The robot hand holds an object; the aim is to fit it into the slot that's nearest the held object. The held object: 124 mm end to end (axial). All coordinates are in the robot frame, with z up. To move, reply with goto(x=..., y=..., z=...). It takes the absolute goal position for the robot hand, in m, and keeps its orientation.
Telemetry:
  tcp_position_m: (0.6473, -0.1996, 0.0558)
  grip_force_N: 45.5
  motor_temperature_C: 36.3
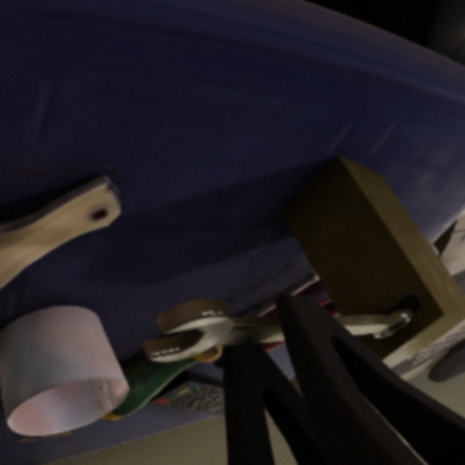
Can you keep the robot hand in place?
goto(x=0.6473, y=-0.1996, z=0.0558)
